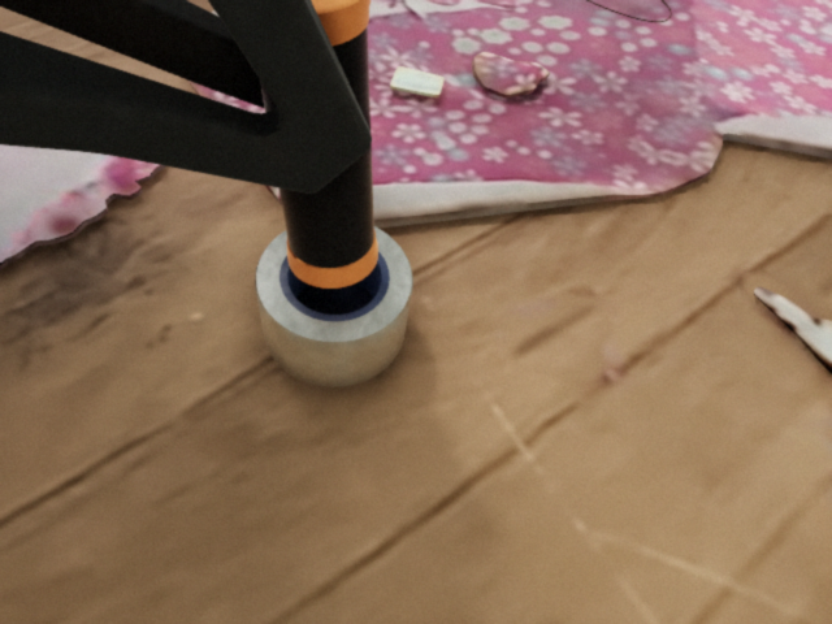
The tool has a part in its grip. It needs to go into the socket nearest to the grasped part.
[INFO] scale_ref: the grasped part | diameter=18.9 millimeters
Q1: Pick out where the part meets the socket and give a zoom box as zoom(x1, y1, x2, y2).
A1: zoom(240, 140, 430, 330)
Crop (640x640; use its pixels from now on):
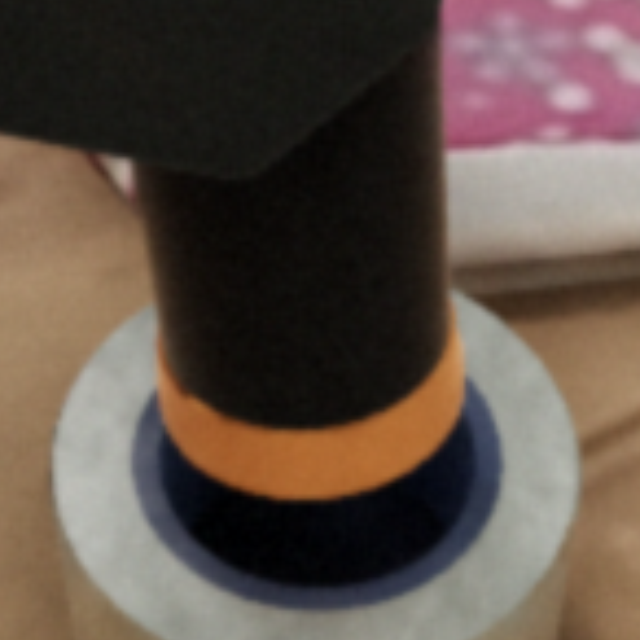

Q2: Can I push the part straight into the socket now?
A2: Not yet. Swing the part's back end 4° right and 6° to the near side, pivoting on its bottom. Then slide it straight in.

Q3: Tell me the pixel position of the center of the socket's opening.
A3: (319, 455)

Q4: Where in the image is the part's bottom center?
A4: (313, 391)

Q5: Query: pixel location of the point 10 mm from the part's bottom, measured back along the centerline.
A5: (301, 273)

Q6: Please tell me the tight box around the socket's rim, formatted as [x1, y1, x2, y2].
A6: [159, 333, 475, 587]

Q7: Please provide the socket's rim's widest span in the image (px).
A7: 317

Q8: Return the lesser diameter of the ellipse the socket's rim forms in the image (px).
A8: 253

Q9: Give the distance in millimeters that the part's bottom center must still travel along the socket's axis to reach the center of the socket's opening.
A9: 6.6 mm

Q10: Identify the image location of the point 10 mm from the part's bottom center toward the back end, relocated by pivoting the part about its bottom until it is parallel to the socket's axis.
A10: (313, 287)

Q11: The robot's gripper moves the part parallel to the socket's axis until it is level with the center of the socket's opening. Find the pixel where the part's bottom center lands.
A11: (313, 453)

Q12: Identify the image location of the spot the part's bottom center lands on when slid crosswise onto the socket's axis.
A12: (319, 393)
